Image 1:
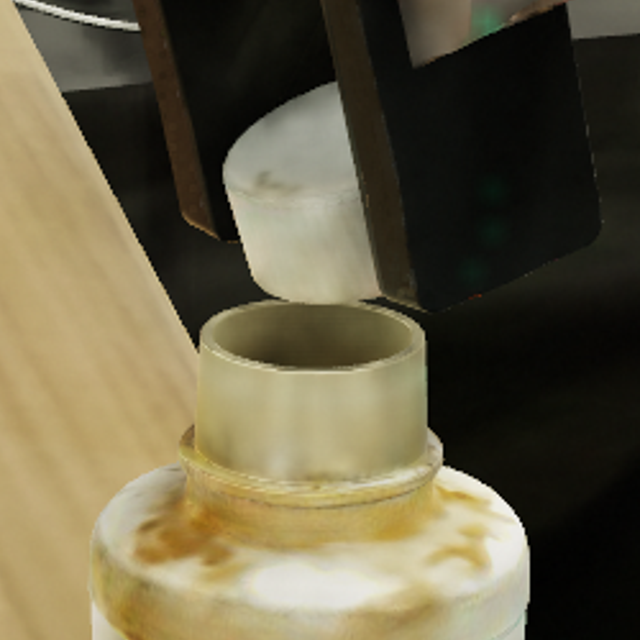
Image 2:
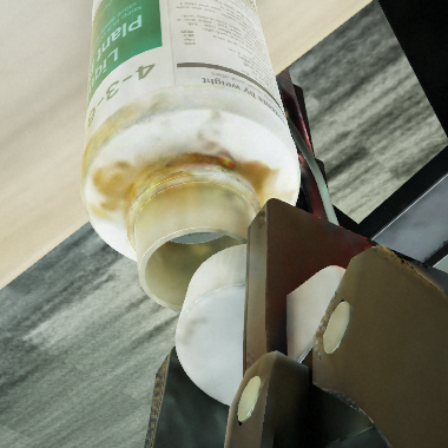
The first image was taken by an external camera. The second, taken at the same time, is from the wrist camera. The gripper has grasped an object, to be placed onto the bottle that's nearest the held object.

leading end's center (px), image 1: [387, 233]
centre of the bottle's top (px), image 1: [312, 332]
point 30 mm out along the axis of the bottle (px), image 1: [315, 24]
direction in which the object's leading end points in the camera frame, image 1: [0.32, 0.84, 0.44]
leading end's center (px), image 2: [266, 308]
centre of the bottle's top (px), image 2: [200, 272]
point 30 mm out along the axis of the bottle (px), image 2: [216, 424]
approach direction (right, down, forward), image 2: [-0.12, -0.64, 0.76]
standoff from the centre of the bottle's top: 7.4 mm
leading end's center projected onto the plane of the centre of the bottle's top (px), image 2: [260, 276]
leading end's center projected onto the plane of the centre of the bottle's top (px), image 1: [386, 306]
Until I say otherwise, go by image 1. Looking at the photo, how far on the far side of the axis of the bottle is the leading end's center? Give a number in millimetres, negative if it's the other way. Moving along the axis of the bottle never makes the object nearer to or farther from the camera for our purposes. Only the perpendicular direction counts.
8.1
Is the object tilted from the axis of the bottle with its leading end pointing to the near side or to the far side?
far side
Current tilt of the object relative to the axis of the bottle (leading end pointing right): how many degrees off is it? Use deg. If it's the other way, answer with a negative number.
17
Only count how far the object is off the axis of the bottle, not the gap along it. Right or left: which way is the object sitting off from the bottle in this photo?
right
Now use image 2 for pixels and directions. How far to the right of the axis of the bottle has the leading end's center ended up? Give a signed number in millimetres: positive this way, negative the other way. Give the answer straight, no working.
10.2
